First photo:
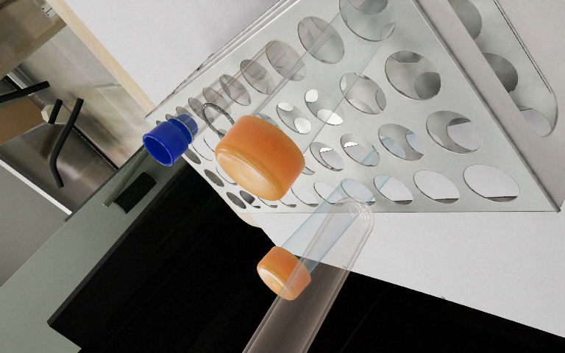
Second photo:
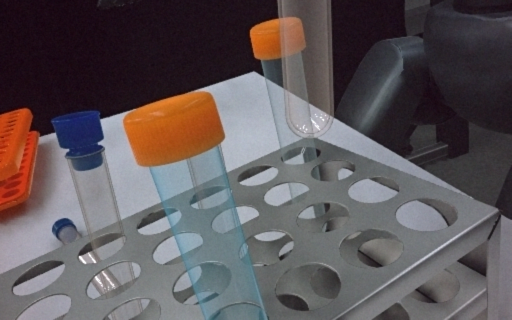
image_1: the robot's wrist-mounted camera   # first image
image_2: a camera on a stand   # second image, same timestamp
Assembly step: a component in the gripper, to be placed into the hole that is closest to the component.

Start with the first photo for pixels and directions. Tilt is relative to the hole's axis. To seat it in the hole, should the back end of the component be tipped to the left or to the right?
left
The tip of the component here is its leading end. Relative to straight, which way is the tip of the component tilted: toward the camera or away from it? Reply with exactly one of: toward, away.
away
